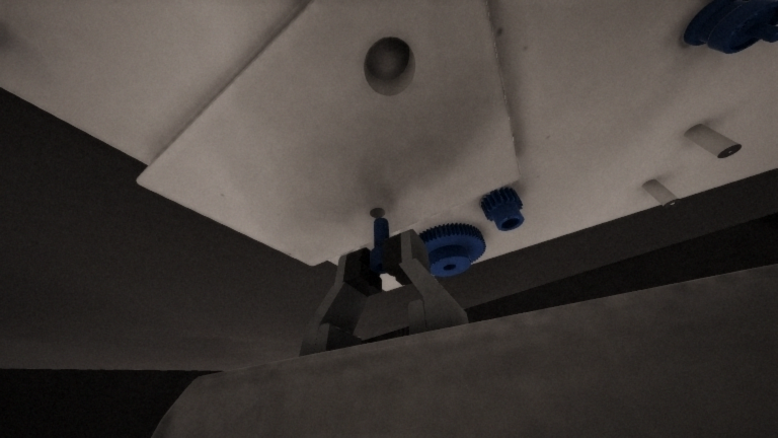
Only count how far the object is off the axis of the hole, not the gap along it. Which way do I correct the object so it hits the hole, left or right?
left
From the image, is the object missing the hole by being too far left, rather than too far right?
No
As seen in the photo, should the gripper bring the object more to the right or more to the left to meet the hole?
It should bring it more to the left.
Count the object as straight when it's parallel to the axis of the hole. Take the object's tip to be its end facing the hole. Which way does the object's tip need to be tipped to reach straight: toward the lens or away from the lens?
Toward the lens, by 4°.
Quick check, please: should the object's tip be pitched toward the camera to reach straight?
Yes
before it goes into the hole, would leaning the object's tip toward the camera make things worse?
no
